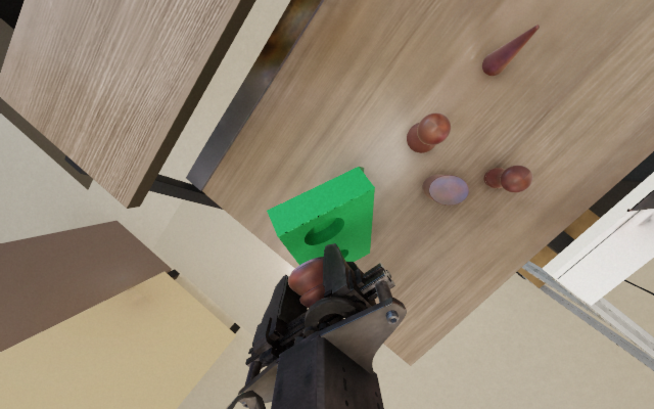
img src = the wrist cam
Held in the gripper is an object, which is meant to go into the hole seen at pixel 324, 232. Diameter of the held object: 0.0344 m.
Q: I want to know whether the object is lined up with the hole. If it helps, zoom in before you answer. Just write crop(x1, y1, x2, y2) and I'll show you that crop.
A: crop(190, 170, 380, 360)
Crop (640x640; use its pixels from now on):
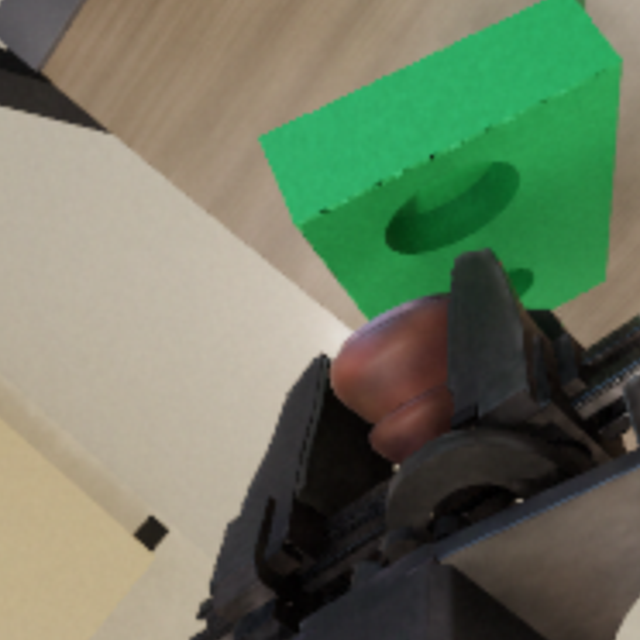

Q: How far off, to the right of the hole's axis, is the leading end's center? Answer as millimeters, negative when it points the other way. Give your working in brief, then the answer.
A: Leading end at [398, 326], hole at [454, 210]
Gap along the axis ≈ 23.9 mm
Pushed straight in, it lands at [356, 234]
Its miss has a component of 97.9 px left
Scale that way ≈ 4.29 px/mm
Offset = 97.9 / 4.29 = 22.8 mm
So: -22.8

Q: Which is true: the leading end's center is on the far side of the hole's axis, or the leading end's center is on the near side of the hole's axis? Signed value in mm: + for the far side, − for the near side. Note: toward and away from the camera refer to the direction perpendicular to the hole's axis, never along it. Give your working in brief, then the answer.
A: Leading end at [398, 326], hole at [454, 210]
Gap along the axis ≈ 23.9 mm
Pushed straight in, it lands at [356, 234]
Its miss has a component of 23.2 px to the near side
Scale that way ≈ 1.89 px/mm
Offset = 23.2 / 1.89 = 12.3 mm
So: -12.3

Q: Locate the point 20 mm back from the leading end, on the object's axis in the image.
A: [438, 415]

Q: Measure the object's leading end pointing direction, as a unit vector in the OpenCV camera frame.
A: [-0.43, -0.78, 0.45]
